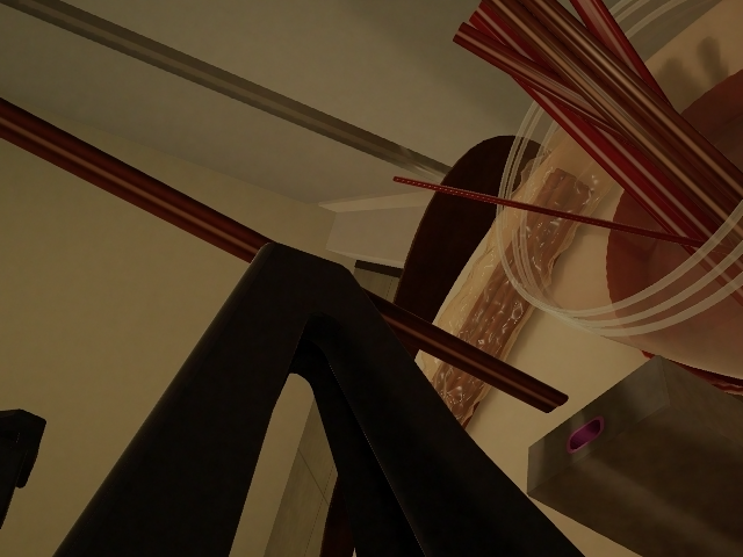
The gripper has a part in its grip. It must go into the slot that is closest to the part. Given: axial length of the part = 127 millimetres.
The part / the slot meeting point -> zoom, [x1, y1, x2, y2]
[410, 317, 650, 557]
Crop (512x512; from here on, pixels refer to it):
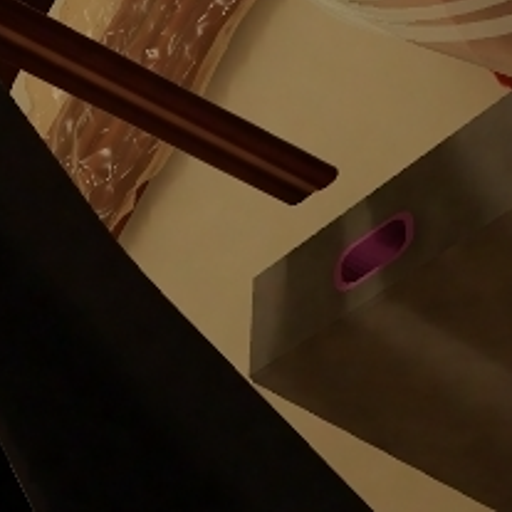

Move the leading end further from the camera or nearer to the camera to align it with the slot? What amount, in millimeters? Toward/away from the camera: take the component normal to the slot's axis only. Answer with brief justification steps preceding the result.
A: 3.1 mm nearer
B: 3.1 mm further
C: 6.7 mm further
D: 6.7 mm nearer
Leading end at [312, 186], slot at [372, 251]
Gap along the axis ≈ 3.7 mm
Pushed straight in, it lands at [348, 206]
Its miss has a component of 42.8 px further from the camera
Scale that way ≈ 6.42 px/mm
Offset = 42.8 / 6.42 = 6.7 mm
=> D

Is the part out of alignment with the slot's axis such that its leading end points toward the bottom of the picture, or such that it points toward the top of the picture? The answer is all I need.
Up

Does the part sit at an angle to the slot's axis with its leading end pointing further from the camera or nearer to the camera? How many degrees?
Further, 11°

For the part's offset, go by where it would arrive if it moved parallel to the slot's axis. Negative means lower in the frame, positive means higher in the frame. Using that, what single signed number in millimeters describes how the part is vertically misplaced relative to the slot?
+2.4 mm

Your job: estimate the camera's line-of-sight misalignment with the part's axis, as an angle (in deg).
52°

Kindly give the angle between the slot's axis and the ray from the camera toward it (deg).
59°

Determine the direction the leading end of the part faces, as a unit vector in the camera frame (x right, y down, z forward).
[0.85, 0.45, 0.27]
